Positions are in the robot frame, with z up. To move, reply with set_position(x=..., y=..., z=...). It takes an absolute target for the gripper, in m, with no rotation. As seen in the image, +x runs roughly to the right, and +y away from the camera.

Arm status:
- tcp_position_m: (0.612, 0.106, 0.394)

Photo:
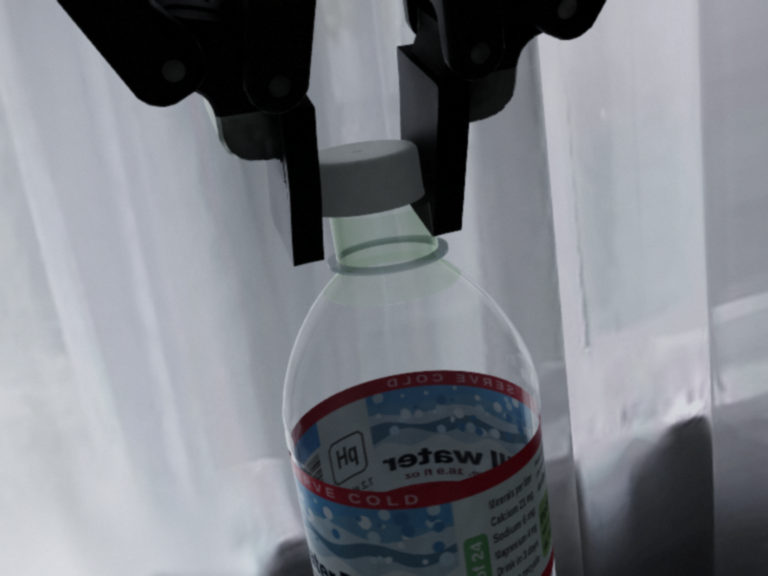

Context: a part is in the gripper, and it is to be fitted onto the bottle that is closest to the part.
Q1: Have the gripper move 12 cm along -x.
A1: set_position(x=0.492, y=0.106, z=0.394)

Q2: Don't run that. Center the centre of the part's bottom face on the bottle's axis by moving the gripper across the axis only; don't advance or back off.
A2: set_position(x=0.616, y=0.107, z=0.394)
